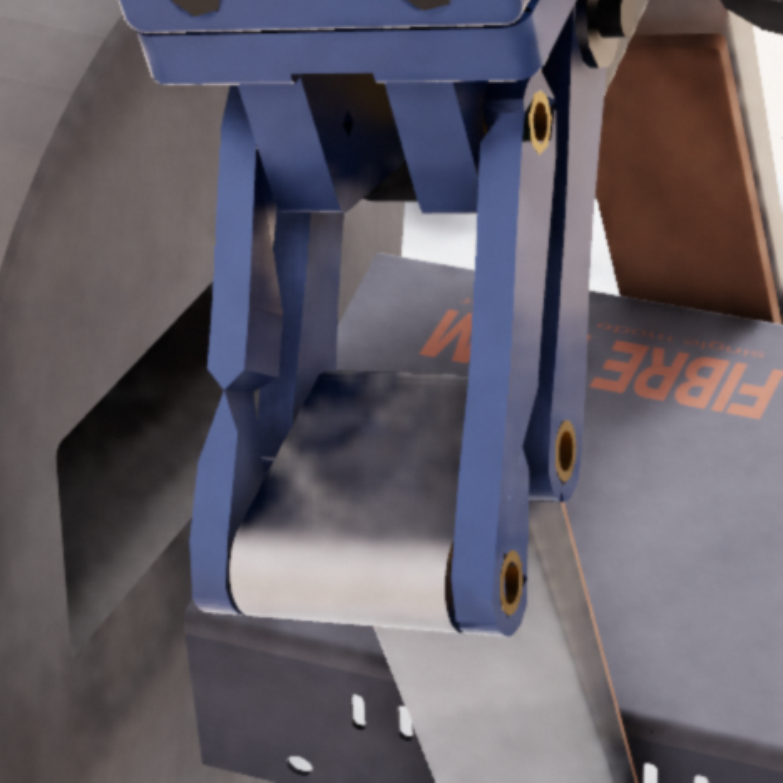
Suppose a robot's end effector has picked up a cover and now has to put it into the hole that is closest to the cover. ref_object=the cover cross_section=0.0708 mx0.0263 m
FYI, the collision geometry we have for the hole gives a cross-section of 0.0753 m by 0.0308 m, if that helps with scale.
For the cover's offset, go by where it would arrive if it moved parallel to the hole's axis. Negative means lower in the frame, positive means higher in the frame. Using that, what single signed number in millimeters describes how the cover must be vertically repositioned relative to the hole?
+10.0 mm
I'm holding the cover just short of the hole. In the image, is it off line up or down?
down
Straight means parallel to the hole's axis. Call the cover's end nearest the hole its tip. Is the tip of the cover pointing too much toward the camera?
Yes
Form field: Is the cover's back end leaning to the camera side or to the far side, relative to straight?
The back end leans 4° to the far side.
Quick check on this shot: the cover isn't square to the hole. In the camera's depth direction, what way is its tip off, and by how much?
Toward the camera, 4°
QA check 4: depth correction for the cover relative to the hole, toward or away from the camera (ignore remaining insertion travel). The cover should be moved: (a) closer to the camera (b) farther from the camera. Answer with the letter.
a
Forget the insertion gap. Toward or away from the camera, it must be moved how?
Toward the camera
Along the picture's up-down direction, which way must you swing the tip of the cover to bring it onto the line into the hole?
Upward
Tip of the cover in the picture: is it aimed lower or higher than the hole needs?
lower
